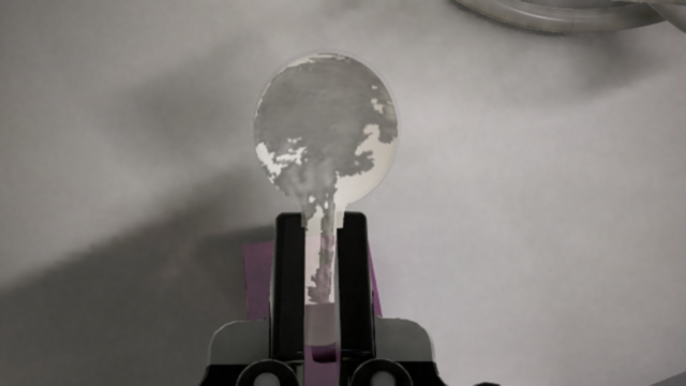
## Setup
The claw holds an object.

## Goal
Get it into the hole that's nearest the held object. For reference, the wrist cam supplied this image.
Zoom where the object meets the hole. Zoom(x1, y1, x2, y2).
zoom(220, 226, 380, 386)
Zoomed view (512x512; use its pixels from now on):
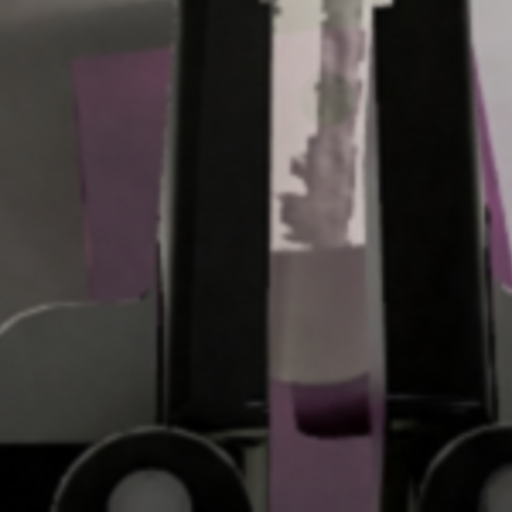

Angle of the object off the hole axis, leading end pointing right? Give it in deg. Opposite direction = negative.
1

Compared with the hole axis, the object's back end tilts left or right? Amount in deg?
left, 1 degree

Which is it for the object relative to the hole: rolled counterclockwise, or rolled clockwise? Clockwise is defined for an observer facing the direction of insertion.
clockwise

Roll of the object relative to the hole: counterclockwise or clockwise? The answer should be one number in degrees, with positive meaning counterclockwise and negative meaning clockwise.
-9

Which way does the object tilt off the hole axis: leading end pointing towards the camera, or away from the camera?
towards

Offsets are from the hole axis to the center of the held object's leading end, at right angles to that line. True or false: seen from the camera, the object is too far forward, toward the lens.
False

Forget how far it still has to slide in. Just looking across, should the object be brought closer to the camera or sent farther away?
closer

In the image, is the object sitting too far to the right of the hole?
No
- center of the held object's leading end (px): x=310, y=374
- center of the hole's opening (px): x=372, y=403
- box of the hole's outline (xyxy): [291, 364, 450, 438]
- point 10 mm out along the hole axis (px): x=377, y=373
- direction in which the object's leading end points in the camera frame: [-0.05, 0.58, 0.81]
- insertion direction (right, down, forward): [-0.06, 0.49, 0.87]
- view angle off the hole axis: 16 degrees
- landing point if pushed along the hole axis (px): x=309, y=381
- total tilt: 6 degrees
